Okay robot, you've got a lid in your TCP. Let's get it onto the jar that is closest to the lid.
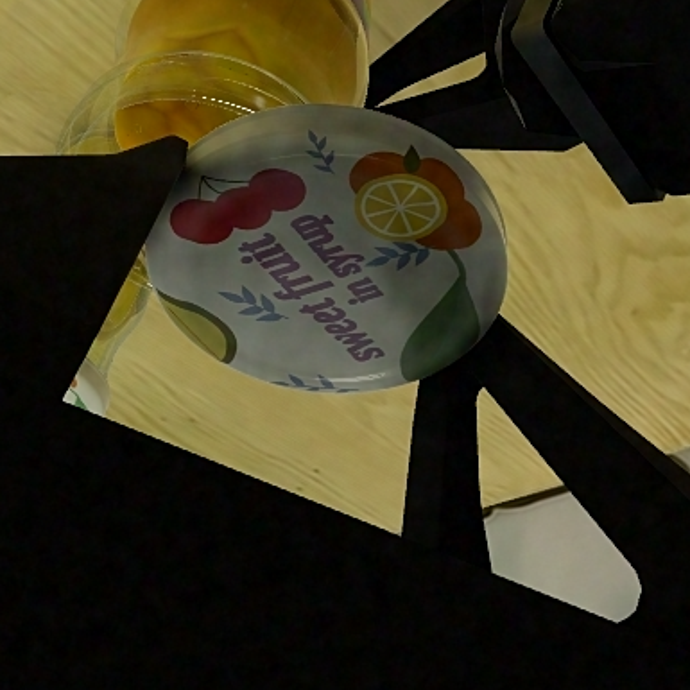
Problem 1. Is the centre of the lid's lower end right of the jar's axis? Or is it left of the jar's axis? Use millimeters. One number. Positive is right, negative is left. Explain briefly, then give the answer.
Leading end at (325, 255), jar at (195, 214)
Gap along the axis ≈ 10.4 mm
Pushed straight on, it lands at (328, 215)
Its miss has a component of 130.7 px right
Scale that way ≈ 5.4 px/mm
Offset = 130.7 / 5.4 = 24.2 mm
Answer: 24.2

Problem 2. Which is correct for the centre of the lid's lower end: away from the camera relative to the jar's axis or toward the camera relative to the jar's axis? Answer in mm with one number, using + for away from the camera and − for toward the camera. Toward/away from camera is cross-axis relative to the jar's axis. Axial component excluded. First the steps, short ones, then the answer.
Leading end at (325, 255), jar at (195, 214)
Gap along the axis ≈ 10.4 mm
Pushed straight on, it lands at (328, 215)
Its miss has a component of 27.5 px toward the camera
Scale that way ≈ 4.03 px/mm
Offset = 27.5 / 4.03 = 6.8 mm
Answer: -6.8

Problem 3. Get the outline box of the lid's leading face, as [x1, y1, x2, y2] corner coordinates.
[154, 101, 506, 363]

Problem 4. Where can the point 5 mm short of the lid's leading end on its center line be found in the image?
(322, 275)

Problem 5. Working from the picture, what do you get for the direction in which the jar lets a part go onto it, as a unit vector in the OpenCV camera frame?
[0.10, -0.69, 0.72]

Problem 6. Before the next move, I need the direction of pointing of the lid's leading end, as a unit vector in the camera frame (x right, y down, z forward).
[0.11, -0.67, 0.73]

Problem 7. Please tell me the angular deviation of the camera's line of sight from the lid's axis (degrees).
43°

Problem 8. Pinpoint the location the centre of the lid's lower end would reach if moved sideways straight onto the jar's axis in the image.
(182, 253)

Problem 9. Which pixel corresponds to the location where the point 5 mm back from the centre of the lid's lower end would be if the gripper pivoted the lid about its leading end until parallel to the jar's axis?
(322, 276)
